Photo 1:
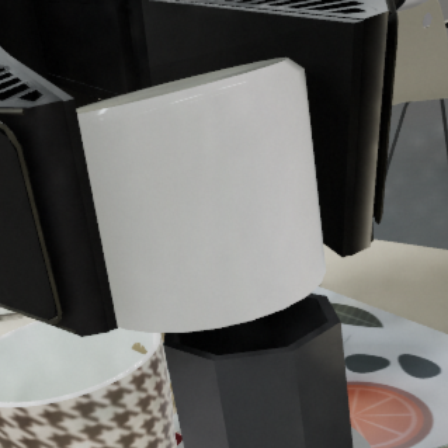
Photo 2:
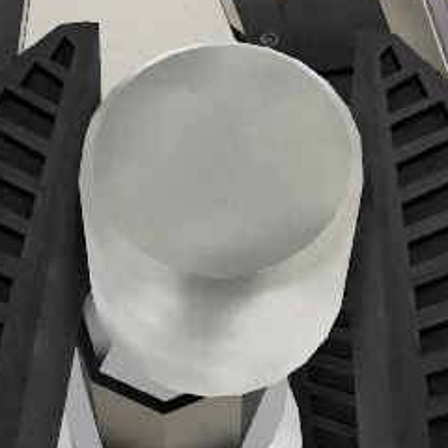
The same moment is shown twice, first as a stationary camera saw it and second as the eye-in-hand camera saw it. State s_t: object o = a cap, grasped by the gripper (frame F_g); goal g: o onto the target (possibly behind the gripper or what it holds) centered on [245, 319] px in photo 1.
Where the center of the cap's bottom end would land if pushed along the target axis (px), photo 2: (219, 294)
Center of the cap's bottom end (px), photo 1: (204, 282)
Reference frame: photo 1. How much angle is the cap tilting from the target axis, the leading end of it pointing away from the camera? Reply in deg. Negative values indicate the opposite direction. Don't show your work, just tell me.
1
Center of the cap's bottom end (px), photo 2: (219, 266)
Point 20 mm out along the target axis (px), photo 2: (167, 230)
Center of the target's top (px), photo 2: (172, 307)
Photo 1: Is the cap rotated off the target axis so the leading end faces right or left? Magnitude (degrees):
0°
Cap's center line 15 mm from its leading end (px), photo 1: (184, 173)
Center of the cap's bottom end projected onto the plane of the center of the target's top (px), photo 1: (213, 335)
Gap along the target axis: 7.8 mm
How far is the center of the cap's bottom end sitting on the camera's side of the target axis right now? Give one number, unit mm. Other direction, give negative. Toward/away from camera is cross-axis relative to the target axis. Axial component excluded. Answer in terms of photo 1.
3.7
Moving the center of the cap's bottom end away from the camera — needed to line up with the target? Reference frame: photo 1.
Yes
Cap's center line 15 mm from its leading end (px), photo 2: (221, 202)
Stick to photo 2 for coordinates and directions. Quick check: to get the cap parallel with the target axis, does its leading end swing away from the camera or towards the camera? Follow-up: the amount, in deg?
1° away
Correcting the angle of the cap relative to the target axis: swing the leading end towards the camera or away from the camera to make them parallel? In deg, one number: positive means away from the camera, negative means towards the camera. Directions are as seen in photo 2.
1
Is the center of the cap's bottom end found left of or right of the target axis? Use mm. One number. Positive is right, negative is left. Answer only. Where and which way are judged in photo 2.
5.8
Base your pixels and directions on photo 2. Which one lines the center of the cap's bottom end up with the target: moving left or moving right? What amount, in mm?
5.8 mm left
